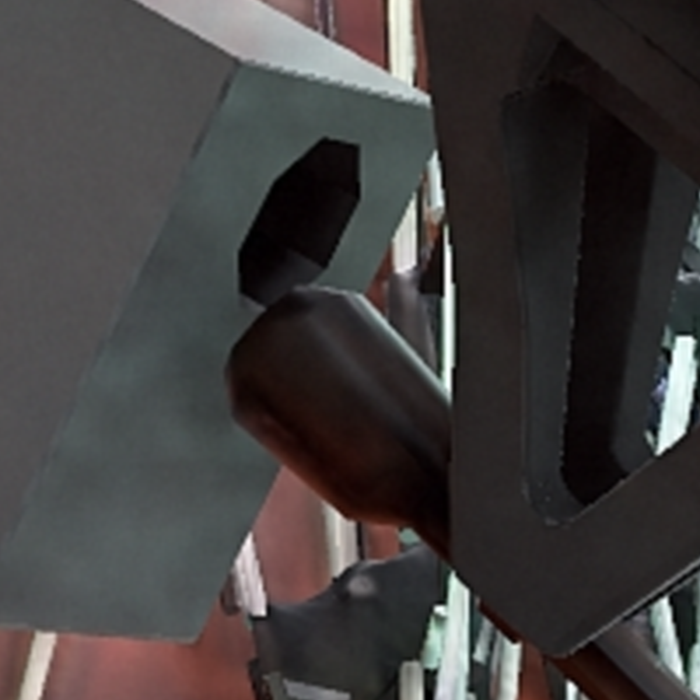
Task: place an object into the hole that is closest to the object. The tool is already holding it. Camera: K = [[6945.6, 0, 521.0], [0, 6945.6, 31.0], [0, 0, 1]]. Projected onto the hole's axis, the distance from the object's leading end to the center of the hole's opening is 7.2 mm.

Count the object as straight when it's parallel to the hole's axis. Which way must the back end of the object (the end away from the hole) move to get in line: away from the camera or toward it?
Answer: Toward it

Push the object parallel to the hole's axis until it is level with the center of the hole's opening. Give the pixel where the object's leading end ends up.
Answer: [212, 295]

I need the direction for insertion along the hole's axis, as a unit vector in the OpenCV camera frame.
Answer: [-0.79, -0.43, 0.44]

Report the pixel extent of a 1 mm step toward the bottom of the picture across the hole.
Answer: 9.9

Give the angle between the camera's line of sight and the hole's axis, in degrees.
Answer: 63.2°

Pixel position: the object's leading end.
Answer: [268, 328]

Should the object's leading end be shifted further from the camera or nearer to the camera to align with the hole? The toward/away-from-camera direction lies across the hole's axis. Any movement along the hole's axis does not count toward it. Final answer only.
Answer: further

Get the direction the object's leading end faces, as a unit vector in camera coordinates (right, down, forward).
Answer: [-0.70, -0.67, 0.27]

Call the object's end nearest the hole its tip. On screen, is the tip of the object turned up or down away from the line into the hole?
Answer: up
